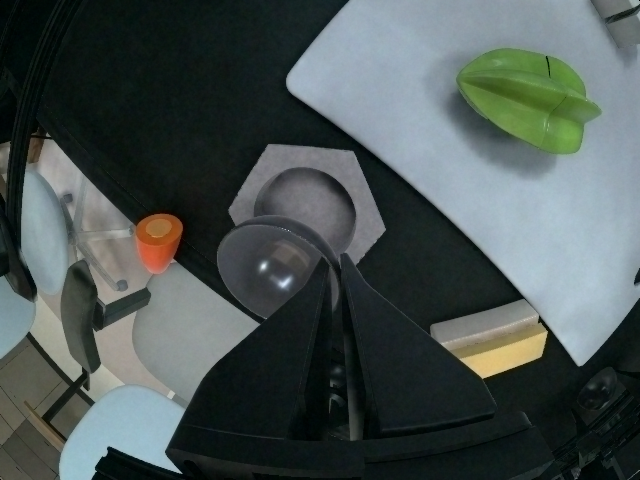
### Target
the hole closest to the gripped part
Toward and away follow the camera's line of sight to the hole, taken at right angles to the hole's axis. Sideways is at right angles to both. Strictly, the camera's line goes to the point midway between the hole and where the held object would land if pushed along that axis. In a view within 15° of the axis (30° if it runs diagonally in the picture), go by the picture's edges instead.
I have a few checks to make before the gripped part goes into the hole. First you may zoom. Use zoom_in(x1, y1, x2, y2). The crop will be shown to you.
zoom_in(140, 160, 400, 420)
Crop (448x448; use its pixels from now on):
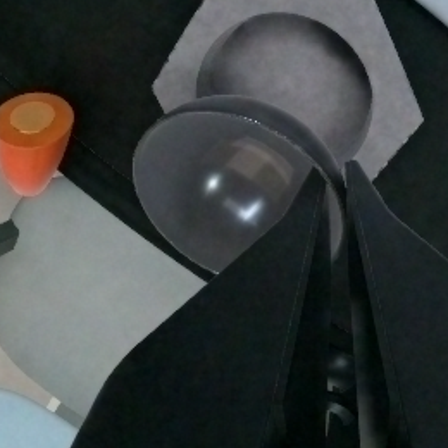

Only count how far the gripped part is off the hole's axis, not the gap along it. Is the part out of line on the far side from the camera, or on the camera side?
On the far side from the camera, 10.4 mm.

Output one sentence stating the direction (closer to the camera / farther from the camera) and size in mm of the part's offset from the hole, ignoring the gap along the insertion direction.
The part is 10.4 mm farther from the camera.

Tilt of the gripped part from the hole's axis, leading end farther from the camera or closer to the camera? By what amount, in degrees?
closer, 16 degrees

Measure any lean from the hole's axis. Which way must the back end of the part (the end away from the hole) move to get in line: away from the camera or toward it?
Toward it

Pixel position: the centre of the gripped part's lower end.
[269, 146]

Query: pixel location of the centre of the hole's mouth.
[281, 102]

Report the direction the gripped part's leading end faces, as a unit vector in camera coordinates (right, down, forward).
[0.26, -0.54, 0.80]

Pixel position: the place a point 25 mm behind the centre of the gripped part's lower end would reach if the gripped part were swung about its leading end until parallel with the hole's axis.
[247, 185]

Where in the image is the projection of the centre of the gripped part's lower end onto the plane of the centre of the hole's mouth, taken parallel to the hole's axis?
[272, 140]

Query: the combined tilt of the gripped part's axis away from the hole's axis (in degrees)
16 degrees
